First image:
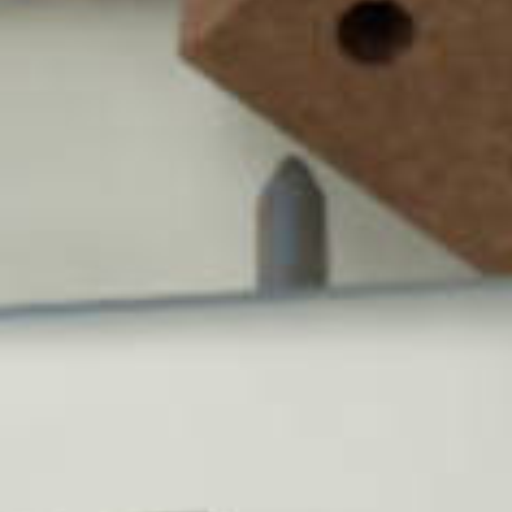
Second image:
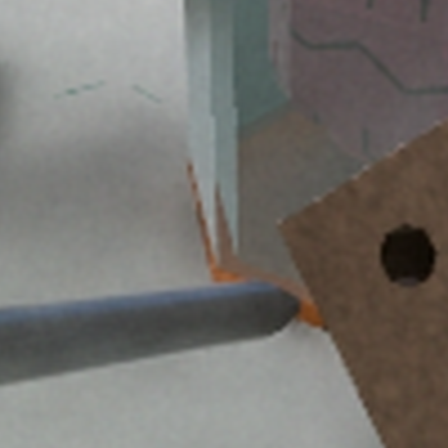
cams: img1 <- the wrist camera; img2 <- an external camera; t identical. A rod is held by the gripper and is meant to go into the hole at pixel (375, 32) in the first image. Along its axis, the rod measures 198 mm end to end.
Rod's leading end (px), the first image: [291, 164]
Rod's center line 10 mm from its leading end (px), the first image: [292, 230]
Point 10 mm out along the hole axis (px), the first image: [376, 97]
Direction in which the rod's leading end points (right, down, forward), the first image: [-0.03, -0.39, 0.92]
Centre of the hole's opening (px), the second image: [407, 255]
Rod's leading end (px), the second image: [294, 304]
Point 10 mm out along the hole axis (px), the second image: [366, 262]
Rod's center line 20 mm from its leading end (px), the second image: [190, 320]
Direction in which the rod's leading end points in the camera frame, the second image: [0.34, 0.00, 0.94]
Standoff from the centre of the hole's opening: 9 mm
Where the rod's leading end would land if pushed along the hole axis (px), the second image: [333, 296]
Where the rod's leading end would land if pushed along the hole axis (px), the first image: [292, 106]

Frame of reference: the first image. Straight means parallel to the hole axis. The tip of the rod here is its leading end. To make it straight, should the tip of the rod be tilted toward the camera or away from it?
The tip should be tilted 2.5° toward the camera.

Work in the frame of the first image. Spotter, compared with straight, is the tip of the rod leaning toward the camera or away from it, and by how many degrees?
Away from the camera, 2.5°

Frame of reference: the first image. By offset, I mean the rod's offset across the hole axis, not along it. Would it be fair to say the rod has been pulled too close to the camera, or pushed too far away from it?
pushed

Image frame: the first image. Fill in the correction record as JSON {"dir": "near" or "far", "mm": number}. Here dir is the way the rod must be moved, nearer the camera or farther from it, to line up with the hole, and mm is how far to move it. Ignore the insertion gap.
{"dir": "near", "mm": 8}

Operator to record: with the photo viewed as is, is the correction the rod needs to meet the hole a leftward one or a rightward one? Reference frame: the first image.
Rightward

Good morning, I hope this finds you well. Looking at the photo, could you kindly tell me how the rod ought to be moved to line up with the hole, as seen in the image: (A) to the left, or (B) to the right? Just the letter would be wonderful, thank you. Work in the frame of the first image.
B

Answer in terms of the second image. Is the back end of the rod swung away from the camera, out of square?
No

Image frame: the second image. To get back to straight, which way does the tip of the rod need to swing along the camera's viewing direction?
Toward the camera
